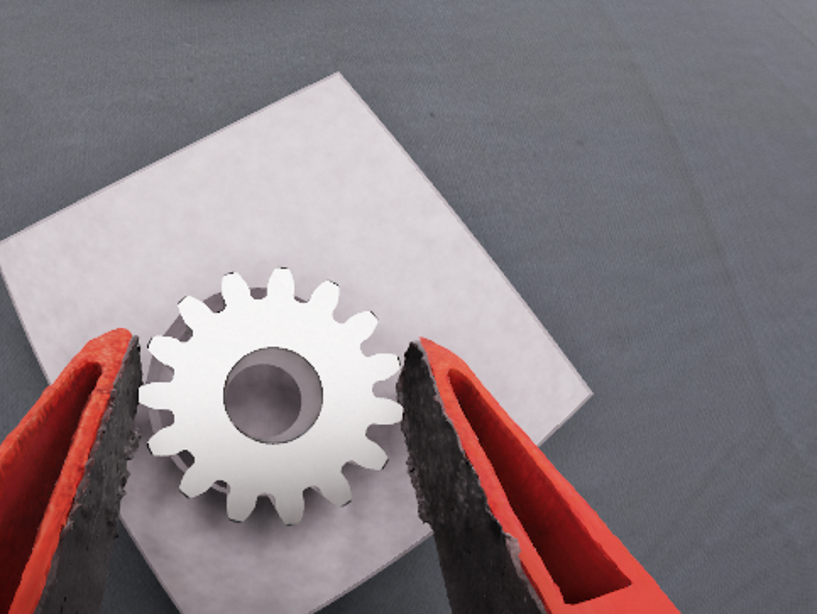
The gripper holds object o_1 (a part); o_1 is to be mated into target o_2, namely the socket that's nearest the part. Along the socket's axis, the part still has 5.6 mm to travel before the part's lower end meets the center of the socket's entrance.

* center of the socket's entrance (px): x=253, y=389
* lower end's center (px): x=263, y=400
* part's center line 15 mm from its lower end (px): x=268, y=398
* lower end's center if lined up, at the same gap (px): x=253, y=386
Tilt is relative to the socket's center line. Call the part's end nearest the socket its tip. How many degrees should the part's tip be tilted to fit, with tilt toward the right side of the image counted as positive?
3°
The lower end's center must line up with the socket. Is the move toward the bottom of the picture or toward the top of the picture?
up
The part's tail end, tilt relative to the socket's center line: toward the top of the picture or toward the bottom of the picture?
down
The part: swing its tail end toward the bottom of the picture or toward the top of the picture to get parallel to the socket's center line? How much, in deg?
4 deg up
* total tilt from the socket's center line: 4 deg
